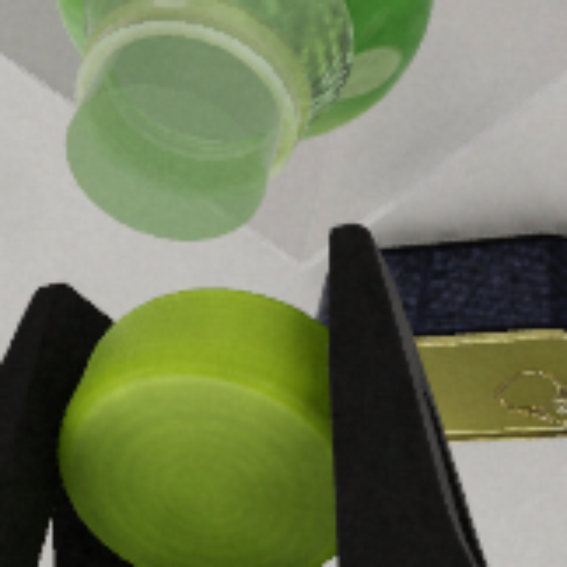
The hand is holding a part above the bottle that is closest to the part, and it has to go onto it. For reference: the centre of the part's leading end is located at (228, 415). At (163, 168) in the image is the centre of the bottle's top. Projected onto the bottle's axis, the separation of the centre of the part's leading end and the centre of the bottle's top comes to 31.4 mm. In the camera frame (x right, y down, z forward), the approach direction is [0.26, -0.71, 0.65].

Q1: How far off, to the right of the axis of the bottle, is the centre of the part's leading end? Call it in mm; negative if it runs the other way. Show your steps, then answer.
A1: Leading end at (228, 415), bottle at (163, 168)
Gap along the axis ≈ 31.4 mm
Pushed straight on, it lands at (283, 203)
Its miss has a component of 125.6 px to the right
Scale that way ≈ 8.16 px/mm
Offset = 125.6 / 8.16 = 15.4 mm
Answer: 15.4

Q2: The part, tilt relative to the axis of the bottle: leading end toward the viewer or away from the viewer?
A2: away

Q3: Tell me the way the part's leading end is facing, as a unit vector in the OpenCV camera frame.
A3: [0.24, -0.46, 0.86]

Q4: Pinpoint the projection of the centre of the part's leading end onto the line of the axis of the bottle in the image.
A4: (83, 371)

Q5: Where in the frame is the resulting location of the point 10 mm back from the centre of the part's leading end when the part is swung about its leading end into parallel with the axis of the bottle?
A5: (205, 499)
